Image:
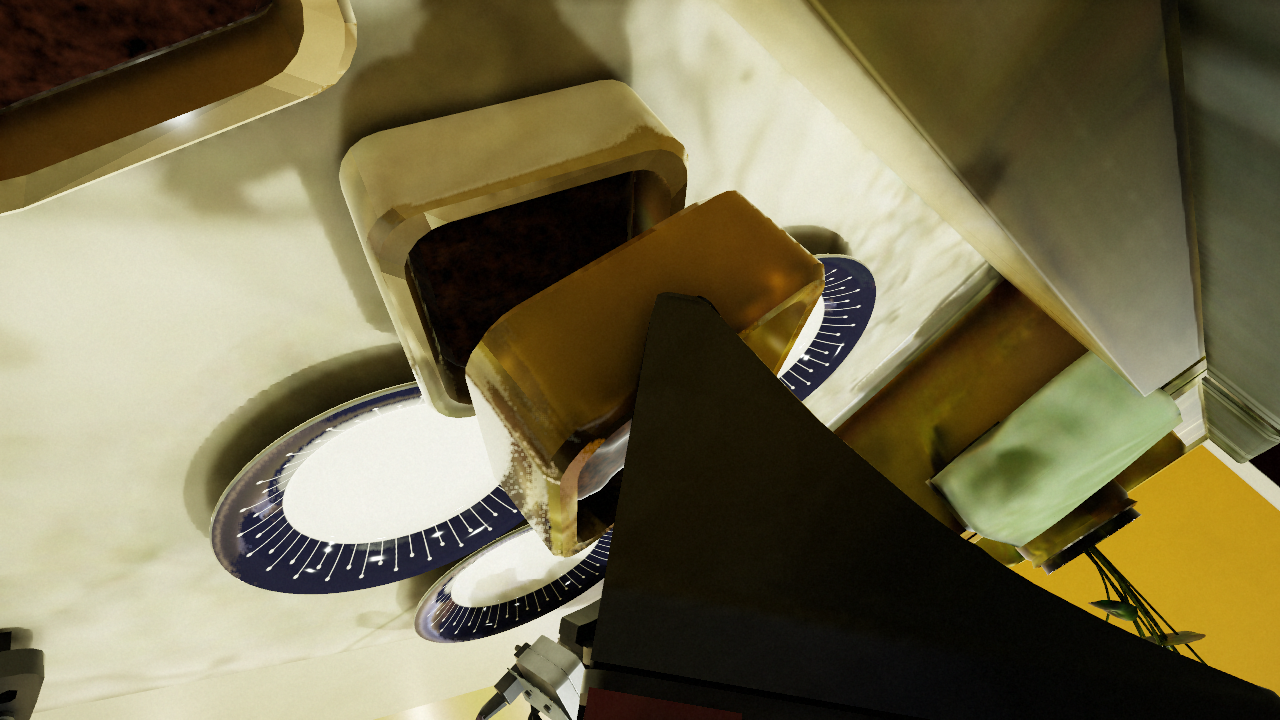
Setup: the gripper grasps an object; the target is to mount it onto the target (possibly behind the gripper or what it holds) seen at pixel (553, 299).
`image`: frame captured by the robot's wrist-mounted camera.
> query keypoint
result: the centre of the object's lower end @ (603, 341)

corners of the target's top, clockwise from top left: (358, 227), (695, 134), (672, 343), (440, 431)
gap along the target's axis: 16.2 mm
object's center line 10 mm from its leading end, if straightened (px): (617, 364)
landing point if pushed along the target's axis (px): (582, 305)

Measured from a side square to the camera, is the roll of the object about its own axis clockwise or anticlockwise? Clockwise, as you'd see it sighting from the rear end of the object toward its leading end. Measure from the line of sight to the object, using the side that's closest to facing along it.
clockwise

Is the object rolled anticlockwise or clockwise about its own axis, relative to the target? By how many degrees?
anticlockwise, 1.0 degrees

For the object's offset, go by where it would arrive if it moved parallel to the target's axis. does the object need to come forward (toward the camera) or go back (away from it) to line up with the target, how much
forward, 9.6 mm

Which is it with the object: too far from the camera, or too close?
Too far from the camera, 9.6 mm.

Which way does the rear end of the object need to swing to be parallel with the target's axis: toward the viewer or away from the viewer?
toward

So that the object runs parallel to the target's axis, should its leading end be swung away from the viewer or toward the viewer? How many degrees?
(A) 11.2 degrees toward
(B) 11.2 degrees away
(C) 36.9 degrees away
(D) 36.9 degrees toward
B

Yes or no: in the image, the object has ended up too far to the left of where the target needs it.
No

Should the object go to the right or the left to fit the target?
It should go to the left.

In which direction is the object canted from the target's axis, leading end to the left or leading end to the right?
left
